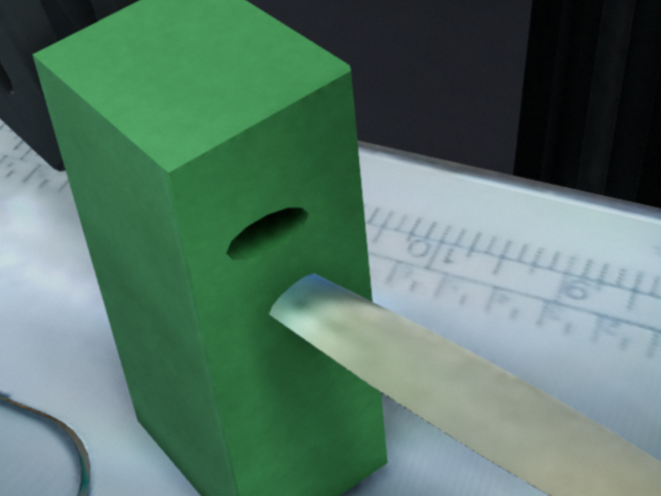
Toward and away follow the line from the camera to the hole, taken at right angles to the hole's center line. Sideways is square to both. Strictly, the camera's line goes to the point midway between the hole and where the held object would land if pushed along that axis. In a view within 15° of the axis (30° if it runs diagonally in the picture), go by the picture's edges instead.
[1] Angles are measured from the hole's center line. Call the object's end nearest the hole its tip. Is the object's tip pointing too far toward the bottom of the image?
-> Yes
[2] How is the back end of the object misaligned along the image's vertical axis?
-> Tilted up
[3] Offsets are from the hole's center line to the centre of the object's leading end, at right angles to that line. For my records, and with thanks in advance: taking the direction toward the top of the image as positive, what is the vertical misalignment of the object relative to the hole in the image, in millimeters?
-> -4.0 mm
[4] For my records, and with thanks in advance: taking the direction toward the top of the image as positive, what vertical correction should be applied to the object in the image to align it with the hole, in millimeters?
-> +4.0 mm
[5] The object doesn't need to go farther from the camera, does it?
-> No, it doesn't.
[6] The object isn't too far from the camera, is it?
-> Yes, it is.
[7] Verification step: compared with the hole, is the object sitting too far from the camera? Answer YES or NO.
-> YES
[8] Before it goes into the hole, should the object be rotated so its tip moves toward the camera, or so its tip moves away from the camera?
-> It should be rotated so its tip moves away from the camera.
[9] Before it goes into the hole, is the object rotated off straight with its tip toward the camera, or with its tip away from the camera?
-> It's rotated with its tip toward the camera.
